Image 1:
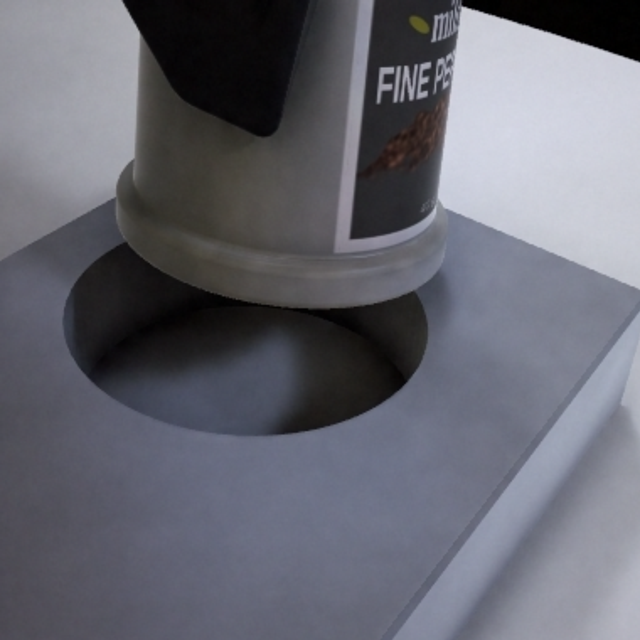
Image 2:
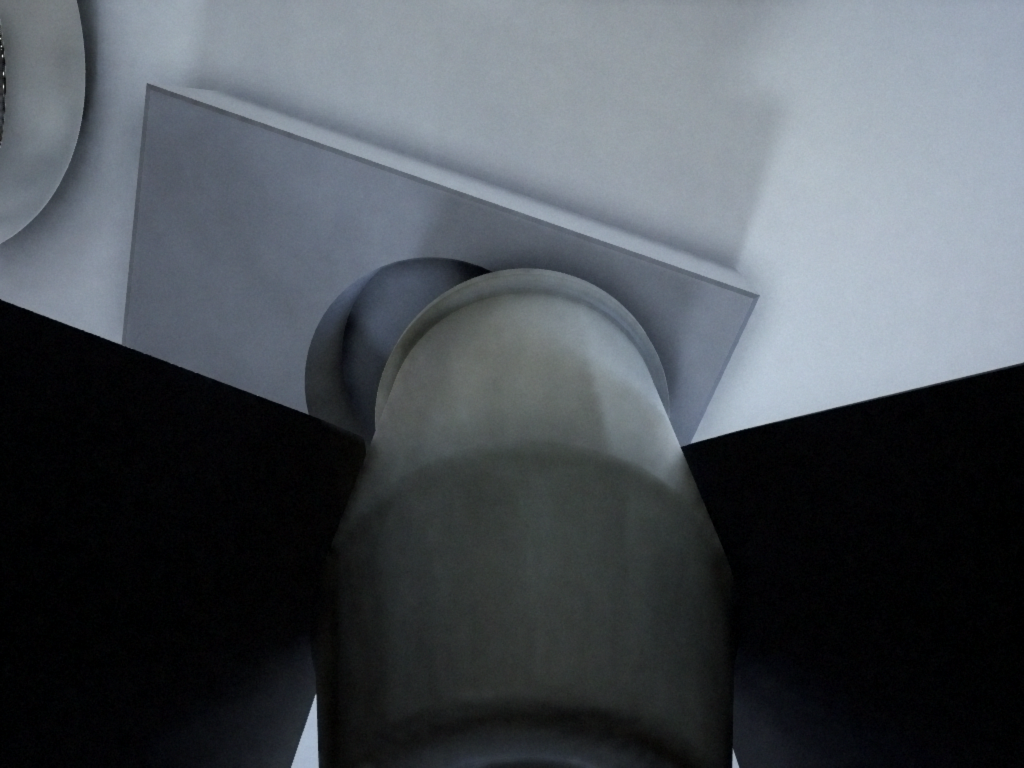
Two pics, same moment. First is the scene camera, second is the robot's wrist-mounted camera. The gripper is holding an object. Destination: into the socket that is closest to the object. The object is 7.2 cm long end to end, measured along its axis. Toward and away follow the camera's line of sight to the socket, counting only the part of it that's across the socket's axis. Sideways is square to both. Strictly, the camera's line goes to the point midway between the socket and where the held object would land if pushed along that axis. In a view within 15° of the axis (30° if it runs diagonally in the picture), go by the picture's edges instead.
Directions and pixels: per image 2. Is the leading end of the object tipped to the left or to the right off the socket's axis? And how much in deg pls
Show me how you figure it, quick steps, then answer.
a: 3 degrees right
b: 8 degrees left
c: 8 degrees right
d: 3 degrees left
Leading end at (521, 411)
50 mm back along its center line: (531, 628)
If it were straight, that would be at (450, 619)
The difference has a component of 75.3 px to the right
At about 10.89 px/mm, that's 75.3 / 10.89 = 6.9 mm
Its tail end leans asin(6.9 / 50) = 8° that way, so its leading end points to the left
Final answer: b

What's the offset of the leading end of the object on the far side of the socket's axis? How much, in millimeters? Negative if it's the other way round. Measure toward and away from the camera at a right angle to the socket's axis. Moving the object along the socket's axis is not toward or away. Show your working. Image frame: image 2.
Image 2: leading end at (521, 411), socket at (436, 401)
Image 1: leading end at (285, 232), socket at (252, 314)
Let g be the gap along the axis, d the offset away from image 2's camera, and s the offset to the right in image 2
s ≈ 13.3 mm
In image 2 it looks -6.1 mm out along the axis: 0.44 g + 0.89 d - 0.12 s = -6.1
In image 1 it looks 12.0 mm out along the axis: 0.78 g - 0.45 d + 0.43 s = 12.0
Solving: g = 4.0 mm, d = -7.0 mm
Final answer: -7.0
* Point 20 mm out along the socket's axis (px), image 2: (401, 452)
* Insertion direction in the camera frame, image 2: [0.14, -0.34, 0.93]
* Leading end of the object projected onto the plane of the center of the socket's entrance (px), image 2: (524, 402)
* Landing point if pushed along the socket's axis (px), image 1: (284, 254)

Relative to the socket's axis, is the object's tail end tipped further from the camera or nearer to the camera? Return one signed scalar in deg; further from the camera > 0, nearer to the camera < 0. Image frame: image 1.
8
